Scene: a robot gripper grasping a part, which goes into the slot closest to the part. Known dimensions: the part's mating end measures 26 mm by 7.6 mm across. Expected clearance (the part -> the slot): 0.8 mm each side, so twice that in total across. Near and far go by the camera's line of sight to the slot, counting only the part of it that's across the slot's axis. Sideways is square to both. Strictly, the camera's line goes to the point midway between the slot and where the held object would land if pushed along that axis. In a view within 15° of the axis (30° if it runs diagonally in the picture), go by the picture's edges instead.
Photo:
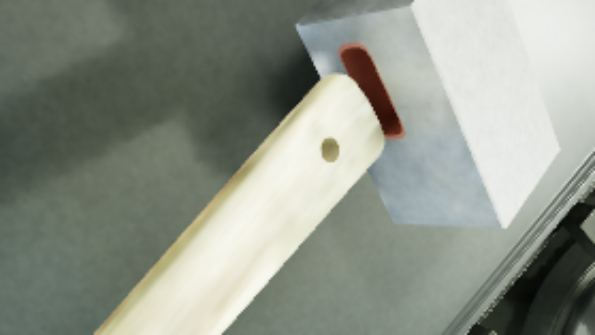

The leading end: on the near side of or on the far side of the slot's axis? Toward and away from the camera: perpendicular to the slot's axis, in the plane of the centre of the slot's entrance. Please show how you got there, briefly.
Leading end at [362, 104], slot at [372, 93]
Gap along the axis ≈ 3.2 mm
Pushed straight in, it lands at [368, 97]
Its miss has a component of 5.8 px to the far side
Scale that way ≈ 2.57 px/mm
Offset = 5.8 / 2.57 = 2.3 mm
Final answer: far side
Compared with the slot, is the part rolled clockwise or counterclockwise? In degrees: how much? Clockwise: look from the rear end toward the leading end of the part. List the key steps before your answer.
Across its leading end, its midline runs from [346, 76] to [378, 131]
Matched to the slot, that would run from [348, 76] to [375, 132]
So it's rolled about 6° counterclockwise
Final answer: 6 degrees counterclockwise
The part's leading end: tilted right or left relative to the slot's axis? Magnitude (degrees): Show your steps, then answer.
Leading end at [362, 104]
50 mm back along its center line: [253, 230]
If it were straight, that would be at [253, 230]
The difference has a component of 0.2 px right
At about 4.19 px/mm, that's 0.2 / 4.19 = 0.0 mm
Its rear end leans asin(0.0 / 50) = 0° that way
Final answer: 0 degrees
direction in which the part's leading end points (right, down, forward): [0.59, -0.70, 0.42]
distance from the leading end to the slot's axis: 2.3 mm
